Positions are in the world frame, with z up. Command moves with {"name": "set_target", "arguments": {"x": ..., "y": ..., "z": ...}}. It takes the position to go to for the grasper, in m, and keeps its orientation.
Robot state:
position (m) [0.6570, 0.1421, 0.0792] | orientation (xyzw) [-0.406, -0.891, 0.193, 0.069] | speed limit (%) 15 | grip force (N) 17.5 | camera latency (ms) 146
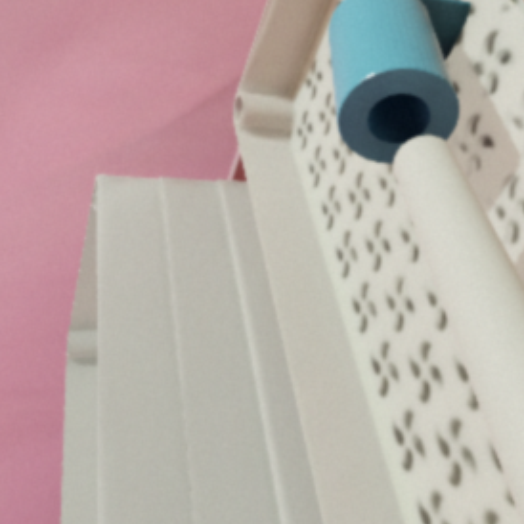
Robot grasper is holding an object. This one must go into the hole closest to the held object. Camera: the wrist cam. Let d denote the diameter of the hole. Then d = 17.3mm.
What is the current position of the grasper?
[0.6570, 0.1421, 0.0792]
